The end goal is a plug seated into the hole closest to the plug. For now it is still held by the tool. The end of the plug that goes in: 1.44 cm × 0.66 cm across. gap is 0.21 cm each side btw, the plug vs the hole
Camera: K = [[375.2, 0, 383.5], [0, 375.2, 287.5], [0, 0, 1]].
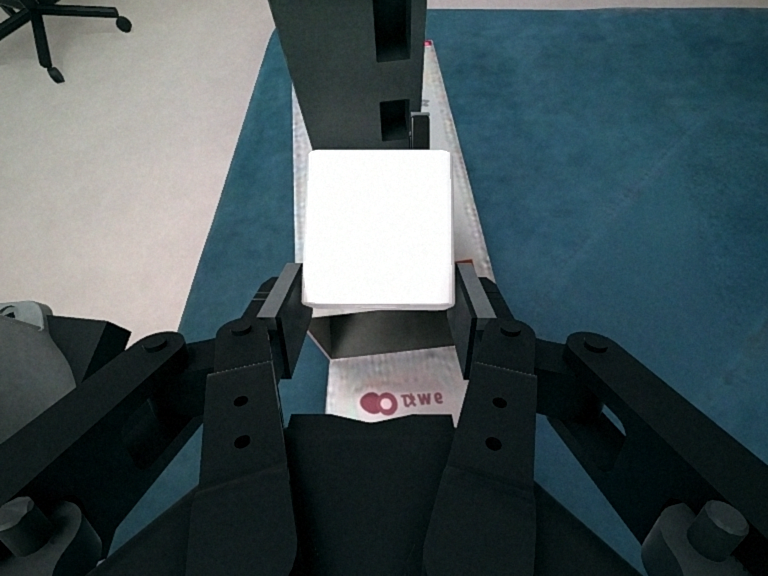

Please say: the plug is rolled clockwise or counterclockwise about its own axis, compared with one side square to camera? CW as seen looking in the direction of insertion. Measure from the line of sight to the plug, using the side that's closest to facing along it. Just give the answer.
clockwise
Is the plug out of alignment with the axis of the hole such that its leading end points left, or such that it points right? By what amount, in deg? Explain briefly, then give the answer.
Leading end at (418, 122)
50 mm back along its center line: (419, 254)
If it were straight, that would be at (440, 237)
The difference has a component of 24.0 px left
At about 3.01 px/mm, that's 24.0 / 3.01 = 8.0 mm
Its tail end leans asin(8.0 / 50) = 9° that way, so its leading end points right
=> right, 9°
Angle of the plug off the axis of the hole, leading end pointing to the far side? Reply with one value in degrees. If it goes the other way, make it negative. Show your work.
If it were straight, the plug would be seen about 43° from end-on
It's seen about 59° from end-on
Its tail end leans 59 - 43 = 16° to the far side, so its leading end points to the near side
=> -16
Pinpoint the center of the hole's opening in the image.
(394, 121)
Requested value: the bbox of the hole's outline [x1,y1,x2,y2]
[379, 98, 409, 141]
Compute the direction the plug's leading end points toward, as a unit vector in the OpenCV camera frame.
[0.01, -0.99, 0.12]
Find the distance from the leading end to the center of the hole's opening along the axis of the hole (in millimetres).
3.3 mm
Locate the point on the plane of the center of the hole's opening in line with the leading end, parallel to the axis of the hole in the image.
(417, 116)
